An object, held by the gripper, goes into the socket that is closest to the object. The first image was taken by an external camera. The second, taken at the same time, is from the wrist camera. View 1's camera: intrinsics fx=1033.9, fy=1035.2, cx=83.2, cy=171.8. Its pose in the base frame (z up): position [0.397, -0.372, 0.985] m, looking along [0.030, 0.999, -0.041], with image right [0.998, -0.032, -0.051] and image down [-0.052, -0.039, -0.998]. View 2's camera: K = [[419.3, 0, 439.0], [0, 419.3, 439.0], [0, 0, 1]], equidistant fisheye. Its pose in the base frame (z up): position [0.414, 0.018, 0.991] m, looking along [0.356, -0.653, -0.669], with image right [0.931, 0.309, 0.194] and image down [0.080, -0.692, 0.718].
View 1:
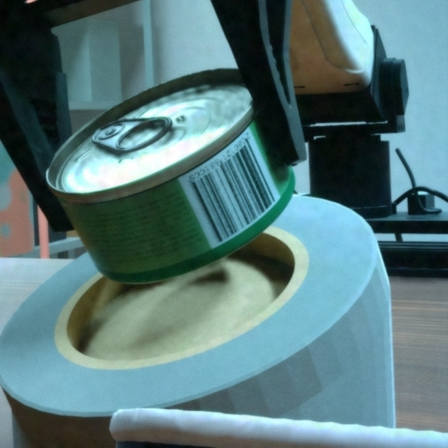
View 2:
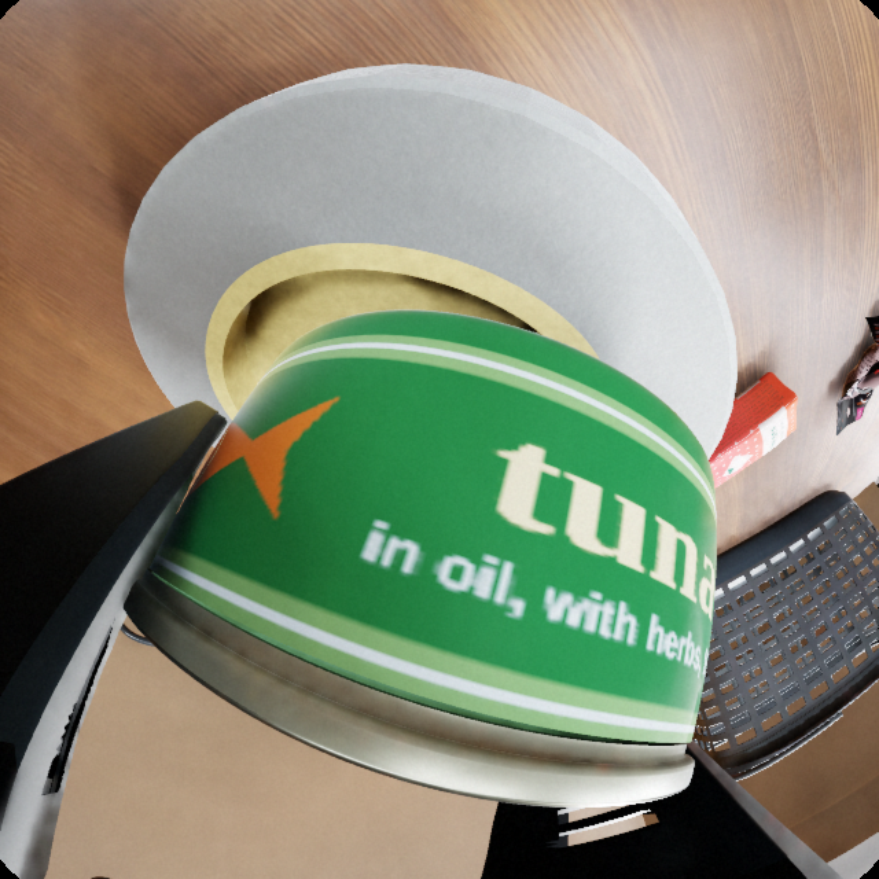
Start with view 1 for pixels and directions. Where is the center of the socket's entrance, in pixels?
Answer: (177, 289)
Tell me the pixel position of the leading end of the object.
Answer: (193, 219)
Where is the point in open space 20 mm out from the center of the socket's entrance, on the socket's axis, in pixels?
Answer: (157, 236)
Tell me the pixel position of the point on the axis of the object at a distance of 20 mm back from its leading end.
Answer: (169, 169)
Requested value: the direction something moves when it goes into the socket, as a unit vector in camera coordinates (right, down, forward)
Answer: [0.35, 0.88, 0.31]
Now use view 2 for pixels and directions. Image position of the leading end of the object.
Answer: (471, 488)
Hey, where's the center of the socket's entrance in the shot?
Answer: (394, 431)
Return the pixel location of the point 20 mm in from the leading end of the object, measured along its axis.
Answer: (433, 606)
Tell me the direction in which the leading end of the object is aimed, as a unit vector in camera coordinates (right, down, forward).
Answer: [0.30, -0.79, 0.53]
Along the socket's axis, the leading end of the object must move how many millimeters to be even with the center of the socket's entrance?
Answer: 14.7 mm
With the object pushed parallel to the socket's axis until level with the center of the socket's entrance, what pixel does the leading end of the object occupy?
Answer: (484, 416)
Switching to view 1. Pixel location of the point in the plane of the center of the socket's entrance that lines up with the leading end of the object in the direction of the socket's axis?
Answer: (207, 257)
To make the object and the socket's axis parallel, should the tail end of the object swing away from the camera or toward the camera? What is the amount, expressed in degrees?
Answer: away, 3 degrees
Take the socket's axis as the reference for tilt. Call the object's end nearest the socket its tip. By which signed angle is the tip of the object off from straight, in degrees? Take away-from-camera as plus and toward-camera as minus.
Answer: +3°
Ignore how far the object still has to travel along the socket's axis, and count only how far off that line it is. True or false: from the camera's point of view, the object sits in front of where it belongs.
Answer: False
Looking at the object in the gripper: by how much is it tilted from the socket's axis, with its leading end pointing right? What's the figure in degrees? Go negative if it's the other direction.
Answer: 6
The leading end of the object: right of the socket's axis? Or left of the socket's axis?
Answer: right
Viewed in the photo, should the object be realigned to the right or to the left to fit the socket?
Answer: Left
